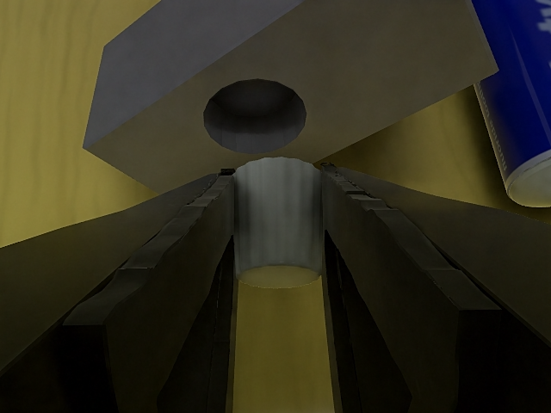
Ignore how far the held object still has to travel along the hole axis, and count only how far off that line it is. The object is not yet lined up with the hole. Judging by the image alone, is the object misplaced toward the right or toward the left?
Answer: Toward the right
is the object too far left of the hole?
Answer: no
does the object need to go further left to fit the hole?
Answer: yes
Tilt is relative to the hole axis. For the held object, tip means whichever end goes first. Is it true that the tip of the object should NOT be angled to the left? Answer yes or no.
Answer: no
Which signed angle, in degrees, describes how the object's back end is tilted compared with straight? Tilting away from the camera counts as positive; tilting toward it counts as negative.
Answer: +10°
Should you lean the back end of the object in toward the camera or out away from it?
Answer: toward
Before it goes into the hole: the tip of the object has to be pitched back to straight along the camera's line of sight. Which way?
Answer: Away from the lens
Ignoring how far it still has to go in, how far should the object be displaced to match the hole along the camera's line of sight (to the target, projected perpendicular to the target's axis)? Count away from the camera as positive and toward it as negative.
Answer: -2.2 mm
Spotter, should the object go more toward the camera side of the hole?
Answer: Yes
